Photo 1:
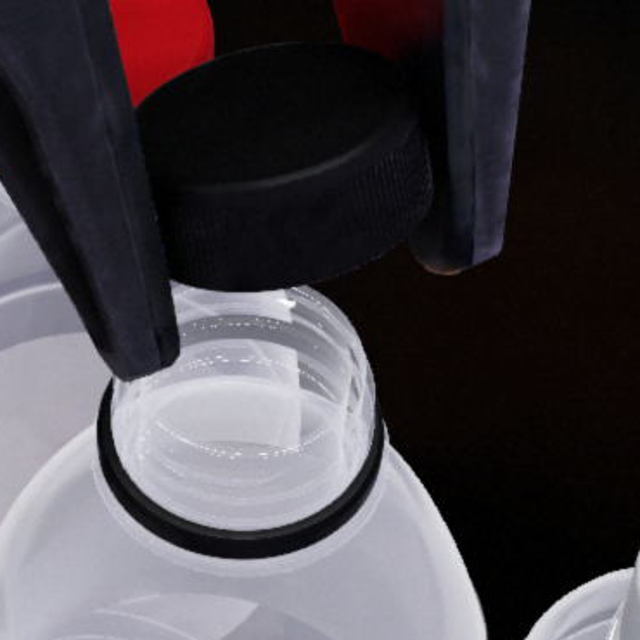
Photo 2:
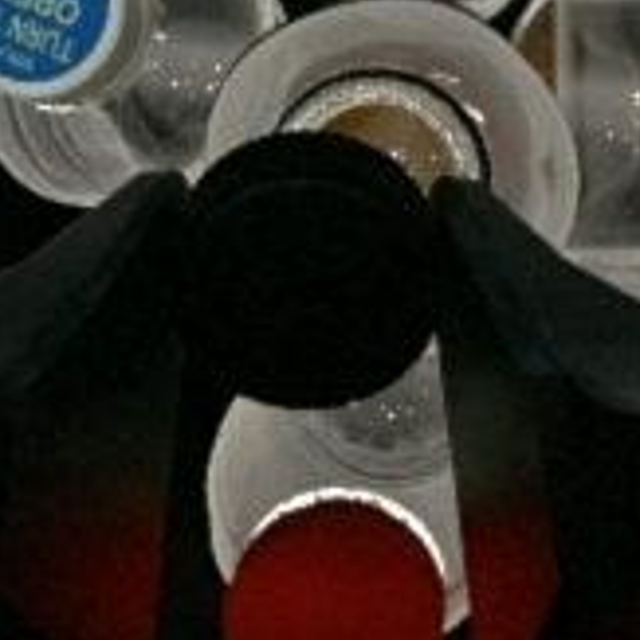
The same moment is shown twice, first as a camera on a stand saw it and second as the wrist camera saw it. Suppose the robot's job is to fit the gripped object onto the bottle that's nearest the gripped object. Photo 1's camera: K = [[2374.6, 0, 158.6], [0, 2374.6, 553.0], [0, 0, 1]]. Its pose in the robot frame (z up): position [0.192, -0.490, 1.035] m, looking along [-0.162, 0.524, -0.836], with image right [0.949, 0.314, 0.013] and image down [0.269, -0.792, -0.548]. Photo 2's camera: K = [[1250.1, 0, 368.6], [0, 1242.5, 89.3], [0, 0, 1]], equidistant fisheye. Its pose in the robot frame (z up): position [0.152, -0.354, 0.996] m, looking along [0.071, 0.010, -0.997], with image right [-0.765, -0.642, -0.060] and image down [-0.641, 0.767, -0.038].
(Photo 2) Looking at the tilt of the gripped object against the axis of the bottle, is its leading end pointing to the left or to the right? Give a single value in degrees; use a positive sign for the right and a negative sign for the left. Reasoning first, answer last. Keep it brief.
Leading end at x=306, y=251
10 mm back along its center line: x=304, y=294
If it were straight, that would be at x=296, y=259
The difference has a component of 7.8 px to the right
At about 9.41 px/mm, that's 7.8 / 9.41 = 0.8 mm
Its back end leans asin(0.8 / 10) = 5° that way, so its leading end points to the left
So: -5
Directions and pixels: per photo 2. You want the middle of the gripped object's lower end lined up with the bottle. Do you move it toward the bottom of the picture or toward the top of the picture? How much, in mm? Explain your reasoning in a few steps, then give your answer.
Leading end at x=306, y=251, bottle at x=369, y=186
Gap along the axis ≈ 13.4 mm
Pushed straight on, it lands at x=318, y=241
Its miss has a component of 54.8 px toward the bottom of the picture
Scale that way ≈ 8.02 px/mm
Offset = 54.8 / 8.02 = 6.8 mm
So: 6.8 mm up
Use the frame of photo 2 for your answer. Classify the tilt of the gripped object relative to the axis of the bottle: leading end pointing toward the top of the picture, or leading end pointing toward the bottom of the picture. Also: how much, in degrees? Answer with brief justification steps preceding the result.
Leading end at x=306, y=251
10 mm back along its center line: x=304, y=294
If it were straight, that would be at x=296, y=259
The difference has a component of 35.2 px toward the bottom of the picture
At about 9.32 px/mm, that's 35.2 / 9.32 = 3.8 mm
Its back end leans asin(3.8 / 10) = 22° that way, so its leading end points toward the top of the picture
So: 22 degrees up
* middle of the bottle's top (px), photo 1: x=246, y=361
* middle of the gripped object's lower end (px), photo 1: x=283, y=211
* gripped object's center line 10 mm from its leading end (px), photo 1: x=266, y=122
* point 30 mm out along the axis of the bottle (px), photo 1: x=260, y=161
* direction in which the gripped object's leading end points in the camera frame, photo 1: [0.21, 0.78, 0.60]
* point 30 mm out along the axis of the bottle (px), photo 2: x=351, y=198
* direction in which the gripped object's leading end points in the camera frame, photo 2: [-0.03, -0.34, 0.94]
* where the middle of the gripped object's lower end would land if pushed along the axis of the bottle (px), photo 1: x=276, y=296
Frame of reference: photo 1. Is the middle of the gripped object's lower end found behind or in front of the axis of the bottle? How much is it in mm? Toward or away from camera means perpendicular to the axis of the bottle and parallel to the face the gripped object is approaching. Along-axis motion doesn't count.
9.0 mm behind
